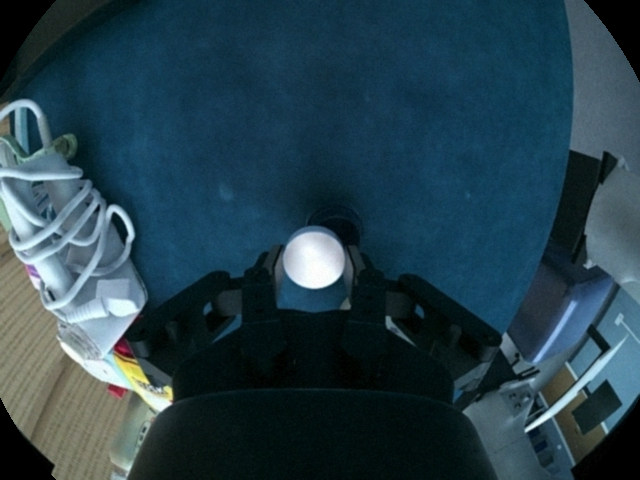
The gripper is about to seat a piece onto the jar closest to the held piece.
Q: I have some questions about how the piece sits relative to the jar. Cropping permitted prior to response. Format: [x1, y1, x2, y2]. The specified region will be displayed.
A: [260, 170, 430, 340]
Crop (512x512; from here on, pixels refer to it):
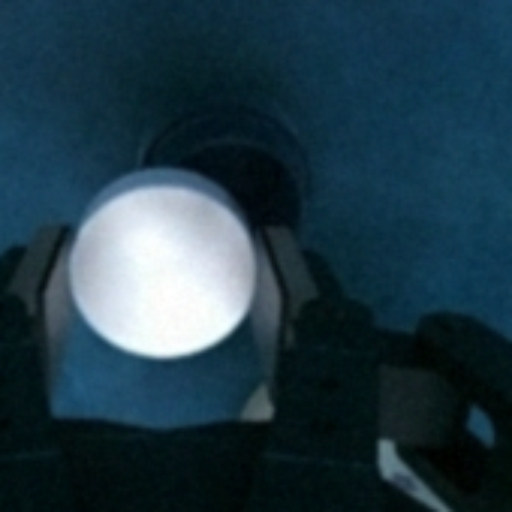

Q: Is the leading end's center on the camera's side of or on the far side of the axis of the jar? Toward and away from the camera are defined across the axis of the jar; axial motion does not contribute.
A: far side

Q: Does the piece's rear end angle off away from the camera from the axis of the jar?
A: no

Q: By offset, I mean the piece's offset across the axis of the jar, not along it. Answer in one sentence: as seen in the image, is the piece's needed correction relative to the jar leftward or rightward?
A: Its needed correction is rightward.

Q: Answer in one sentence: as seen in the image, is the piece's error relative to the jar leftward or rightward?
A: Its error is leftward.

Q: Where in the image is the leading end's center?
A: (163, 253)

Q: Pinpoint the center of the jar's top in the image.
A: (228, 211)

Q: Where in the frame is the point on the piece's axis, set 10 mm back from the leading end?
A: (163, 272)

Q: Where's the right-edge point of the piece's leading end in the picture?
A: (253, 246)

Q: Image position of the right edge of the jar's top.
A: (309, 204)

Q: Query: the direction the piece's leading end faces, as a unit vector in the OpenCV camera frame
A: [-0.01, -0.33, 0.94]

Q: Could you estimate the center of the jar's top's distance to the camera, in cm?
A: 16.5 cm

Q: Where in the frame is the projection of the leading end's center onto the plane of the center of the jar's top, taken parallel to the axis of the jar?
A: (163, 245)

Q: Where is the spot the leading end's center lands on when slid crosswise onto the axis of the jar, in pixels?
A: (230, 218)
